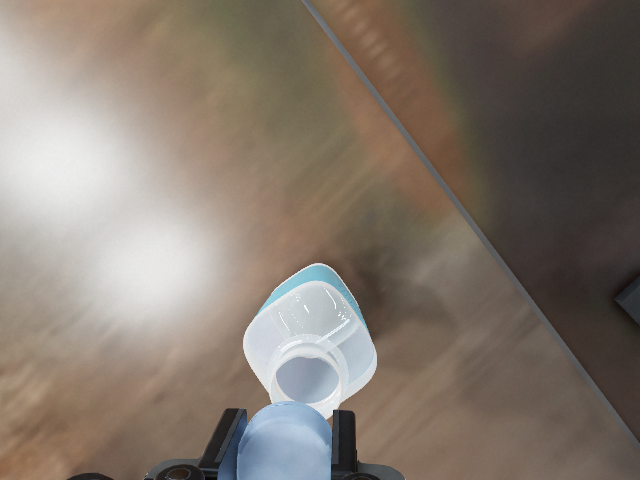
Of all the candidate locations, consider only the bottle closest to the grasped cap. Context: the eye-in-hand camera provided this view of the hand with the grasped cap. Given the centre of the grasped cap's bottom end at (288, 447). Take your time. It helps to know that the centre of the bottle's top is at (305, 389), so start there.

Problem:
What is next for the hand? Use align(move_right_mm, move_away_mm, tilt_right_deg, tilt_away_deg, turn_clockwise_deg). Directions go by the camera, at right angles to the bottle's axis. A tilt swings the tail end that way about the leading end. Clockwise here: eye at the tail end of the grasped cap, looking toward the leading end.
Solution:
align(3.2, -14.4, 2, 4, 0)
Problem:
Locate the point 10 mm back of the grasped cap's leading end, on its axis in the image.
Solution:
(285, 460)
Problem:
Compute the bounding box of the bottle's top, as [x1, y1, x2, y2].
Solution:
[268, 353, 343, 426]
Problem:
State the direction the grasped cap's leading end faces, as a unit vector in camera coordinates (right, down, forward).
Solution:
[0.03, 0.02, 1.00]
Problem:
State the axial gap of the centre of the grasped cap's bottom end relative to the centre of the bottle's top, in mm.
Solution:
14.7
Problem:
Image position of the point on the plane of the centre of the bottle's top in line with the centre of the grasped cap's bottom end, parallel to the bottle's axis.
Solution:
(291, 427)
